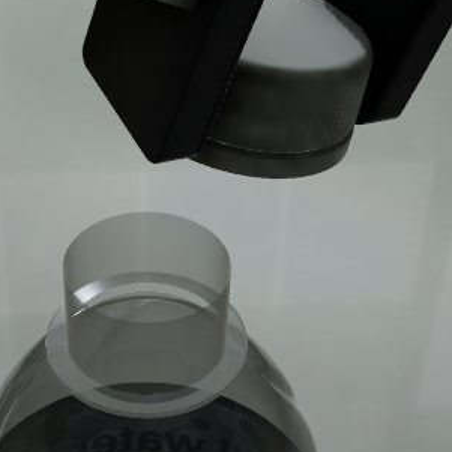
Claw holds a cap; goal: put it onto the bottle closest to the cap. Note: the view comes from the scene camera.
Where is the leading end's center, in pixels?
[240, 119]

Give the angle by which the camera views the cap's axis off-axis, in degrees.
62°

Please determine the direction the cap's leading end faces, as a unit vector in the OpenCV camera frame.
[-0.18, 0.80, 0.57]

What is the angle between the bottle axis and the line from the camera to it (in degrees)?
46°

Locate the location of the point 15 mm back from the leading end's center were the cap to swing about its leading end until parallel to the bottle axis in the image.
[246, 22]

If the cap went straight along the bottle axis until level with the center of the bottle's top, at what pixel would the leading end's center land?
[226, 339]

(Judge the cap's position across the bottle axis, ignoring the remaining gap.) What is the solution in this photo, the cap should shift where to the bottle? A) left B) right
A

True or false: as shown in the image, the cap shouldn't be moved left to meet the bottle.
False

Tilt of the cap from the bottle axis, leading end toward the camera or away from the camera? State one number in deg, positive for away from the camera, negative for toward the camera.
-6

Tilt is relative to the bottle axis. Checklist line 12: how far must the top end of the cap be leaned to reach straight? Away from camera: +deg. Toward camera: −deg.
-6°

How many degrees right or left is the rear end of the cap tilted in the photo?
9° right.

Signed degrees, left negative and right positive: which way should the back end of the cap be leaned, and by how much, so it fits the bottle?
-9°
